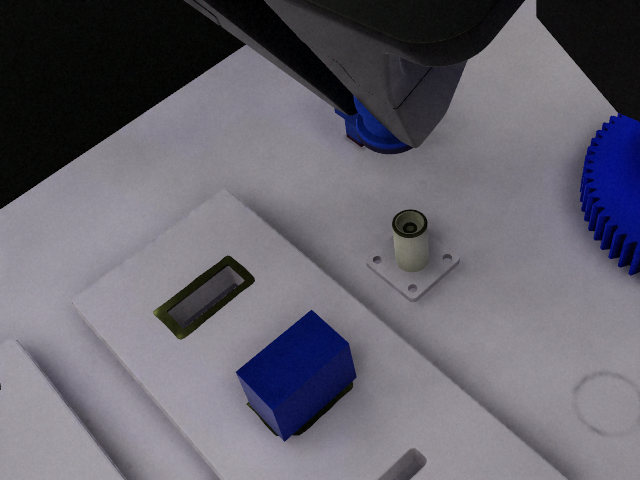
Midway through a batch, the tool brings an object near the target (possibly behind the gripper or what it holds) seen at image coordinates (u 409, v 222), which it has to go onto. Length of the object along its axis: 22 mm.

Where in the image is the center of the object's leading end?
[392, 130]

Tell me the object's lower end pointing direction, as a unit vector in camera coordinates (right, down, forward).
[0.16, 0.56, 0.81]

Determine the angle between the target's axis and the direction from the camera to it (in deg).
38

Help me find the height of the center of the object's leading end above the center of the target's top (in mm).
30

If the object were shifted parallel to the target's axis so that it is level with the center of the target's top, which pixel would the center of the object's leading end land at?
[400, 219]

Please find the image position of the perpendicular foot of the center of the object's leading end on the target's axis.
[402, 132]

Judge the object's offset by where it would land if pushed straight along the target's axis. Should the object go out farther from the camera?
No

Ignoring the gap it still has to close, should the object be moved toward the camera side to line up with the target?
Yes

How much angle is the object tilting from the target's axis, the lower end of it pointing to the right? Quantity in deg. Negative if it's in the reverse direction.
2

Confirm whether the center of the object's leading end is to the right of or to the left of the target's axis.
Left

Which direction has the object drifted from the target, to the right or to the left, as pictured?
It has drifted to the left.

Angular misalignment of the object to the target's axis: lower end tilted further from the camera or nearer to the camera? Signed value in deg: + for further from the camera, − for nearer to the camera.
2

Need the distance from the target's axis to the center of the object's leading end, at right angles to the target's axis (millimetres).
2
